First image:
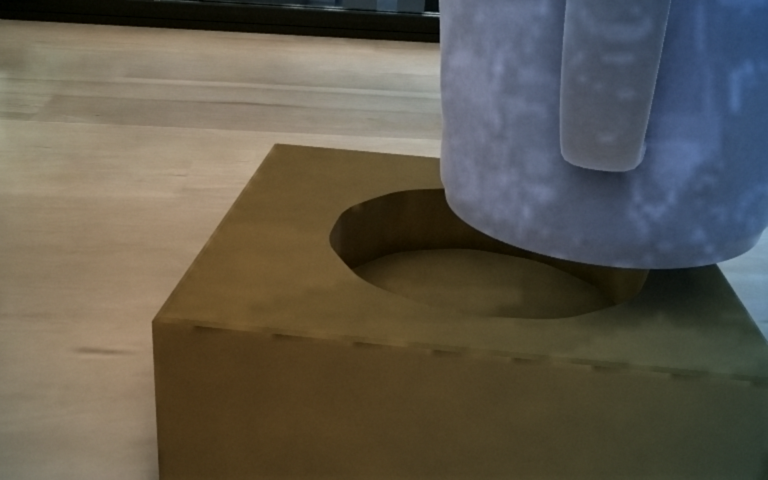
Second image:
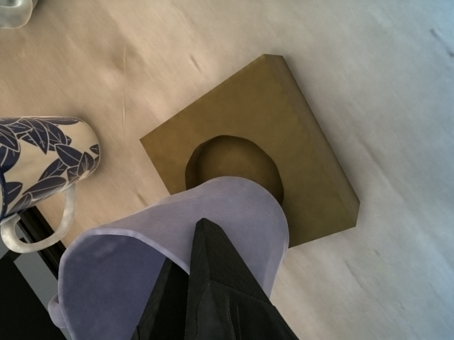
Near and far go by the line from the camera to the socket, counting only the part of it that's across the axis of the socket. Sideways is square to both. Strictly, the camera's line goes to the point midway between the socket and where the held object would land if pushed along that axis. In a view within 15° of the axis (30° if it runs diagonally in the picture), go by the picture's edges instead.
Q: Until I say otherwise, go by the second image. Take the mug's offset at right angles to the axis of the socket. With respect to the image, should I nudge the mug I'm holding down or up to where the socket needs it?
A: up
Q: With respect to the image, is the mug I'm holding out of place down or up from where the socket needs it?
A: down
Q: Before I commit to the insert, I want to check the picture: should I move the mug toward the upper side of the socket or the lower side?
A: Move it toward the upper side in the picture.
